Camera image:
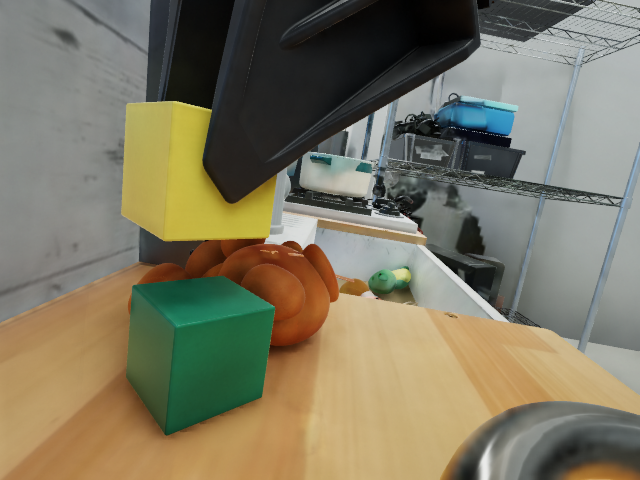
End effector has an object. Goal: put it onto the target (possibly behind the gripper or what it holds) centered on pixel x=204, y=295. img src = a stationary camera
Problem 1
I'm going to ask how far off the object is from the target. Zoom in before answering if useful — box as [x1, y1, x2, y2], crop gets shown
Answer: [20, 50, 340, 370]
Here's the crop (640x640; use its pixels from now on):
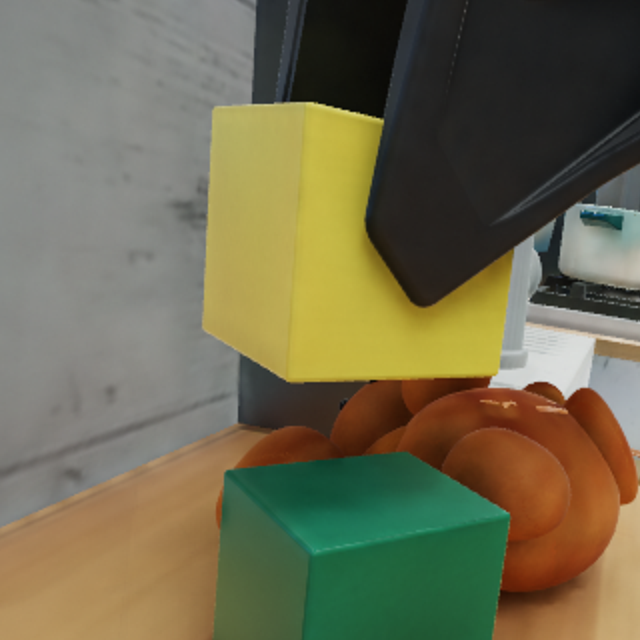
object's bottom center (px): [350, 354]
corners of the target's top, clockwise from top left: [221, 468], [407, 449], [514, 513], [311, 552]
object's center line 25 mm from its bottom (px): [367, 163]
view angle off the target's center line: 69°
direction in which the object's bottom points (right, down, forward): [-0.15, 0.97, 0.19]
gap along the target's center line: 20 mm
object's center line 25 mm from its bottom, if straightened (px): [369, 163]
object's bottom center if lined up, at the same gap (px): [383, 356]
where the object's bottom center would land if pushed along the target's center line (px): [336, 491]
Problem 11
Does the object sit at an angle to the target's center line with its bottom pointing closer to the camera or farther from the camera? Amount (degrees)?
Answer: 0°
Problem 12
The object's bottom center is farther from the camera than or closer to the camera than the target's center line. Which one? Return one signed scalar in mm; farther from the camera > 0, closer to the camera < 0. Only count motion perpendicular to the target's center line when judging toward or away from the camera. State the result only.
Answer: -1
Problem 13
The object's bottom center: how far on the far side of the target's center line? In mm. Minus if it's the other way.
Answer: -1
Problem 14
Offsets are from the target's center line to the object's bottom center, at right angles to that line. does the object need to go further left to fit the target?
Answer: no
